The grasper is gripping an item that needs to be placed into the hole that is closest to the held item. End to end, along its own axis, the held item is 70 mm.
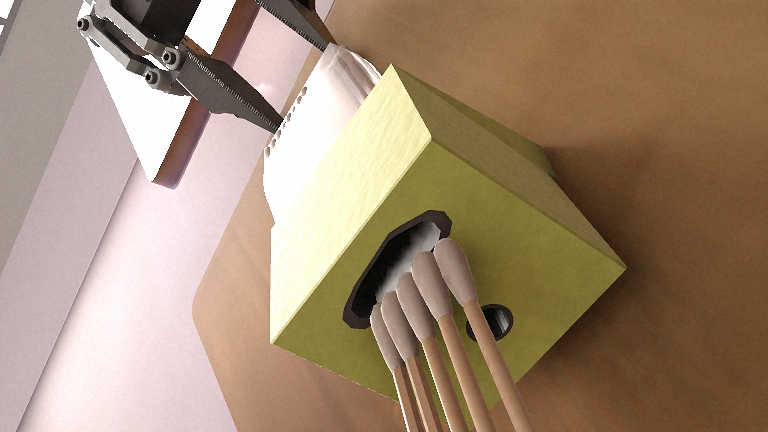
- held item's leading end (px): x=407, y=272
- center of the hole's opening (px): x=390, y=269
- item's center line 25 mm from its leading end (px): x=452, y=404
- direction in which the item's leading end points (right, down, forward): [-0.21, -0.62, 0.75]
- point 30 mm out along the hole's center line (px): x=426, y=399
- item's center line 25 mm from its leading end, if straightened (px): x=440, y=380
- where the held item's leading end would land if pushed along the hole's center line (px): x=404, y=263

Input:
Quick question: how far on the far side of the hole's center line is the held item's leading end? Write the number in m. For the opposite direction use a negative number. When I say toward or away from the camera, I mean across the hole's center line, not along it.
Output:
-0.0003

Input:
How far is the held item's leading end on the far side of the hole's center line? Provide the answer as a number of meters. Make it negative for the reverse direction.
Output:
-0.0003

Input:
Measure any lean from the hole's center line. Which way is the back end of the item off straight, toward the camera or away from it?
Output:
Away from the camera, by 11.9°.

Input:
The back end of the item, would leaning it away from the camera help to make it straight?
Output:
No

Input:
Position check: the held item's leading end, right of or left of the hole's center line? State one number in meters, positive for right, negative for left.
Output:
0.0024

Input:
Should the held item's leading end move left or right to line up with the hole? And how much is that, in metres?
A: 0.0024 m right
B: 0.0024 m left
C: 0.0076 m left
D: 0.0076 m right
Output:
B
